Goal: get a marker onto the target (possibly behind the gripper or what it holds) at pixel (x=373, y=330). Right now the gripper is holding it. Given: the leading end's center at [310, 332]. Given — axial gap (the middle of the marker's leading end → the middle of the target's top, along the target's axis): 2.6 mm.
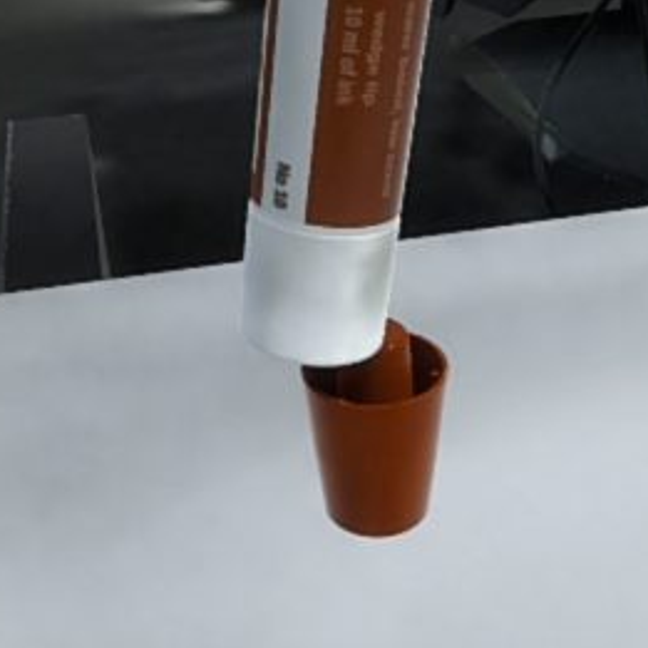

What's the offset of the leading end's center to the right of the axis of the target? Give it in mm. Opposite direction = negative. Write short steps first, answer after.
Leading end at [310, 332], target at [373, 330]
Gap along the axis ≈ 2.6 mm
Pushed straight on, it lands at [311, 350]
Its miss has a component of 62.7 px left
Scale that way ≈ 7.98 px/mm
Offset = 62.7 / 7.98 = 7.9 mm
Answer: -7.9

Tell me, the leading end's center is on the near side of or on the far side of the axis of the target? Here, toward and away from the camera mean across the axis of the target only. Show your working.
Leading end at [310, 332], target at [373, 330]
Gap along the axis ≈ 2.6 mm
Pushed straight on, it lands at [311, 350]
Its miss has a component of 17.1 px to the near side
Scale that way ≈ 4.2 px/mm
Offset = 17.1 / 4.2 = 4.1 mm
Answer: Near side

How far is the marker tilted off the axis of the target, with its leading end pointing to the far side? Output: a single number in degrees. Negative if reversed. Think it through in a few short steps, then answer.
If it were straight, the marker would be seen about 59° from end-on
It's seen about 63° from end-on
Its rear end leans 63 - 59 = 4° to the far side, so its leading end points to the near side
Answer: -4

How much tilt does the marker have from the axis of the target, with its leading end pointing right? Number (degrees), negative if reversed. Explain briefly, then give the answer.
Leading end at [310, 332]
30 mm back along its center line: [337, 92]
If it were straight, that would be at [298, 97]
The difference has a component of 39.1 px right
At about 9.08 px/mm, that's 39.1 / 9.08 = 4.3 mm
Its rear end leans asin(4.3 / 30) = 8° that way, so its leading end points left
Answer: -8
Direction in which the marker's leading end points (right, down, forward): [-0.10, 0.89, 0.43]
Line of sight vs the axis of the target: 59°
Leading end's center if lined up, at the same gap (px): [373, 313]
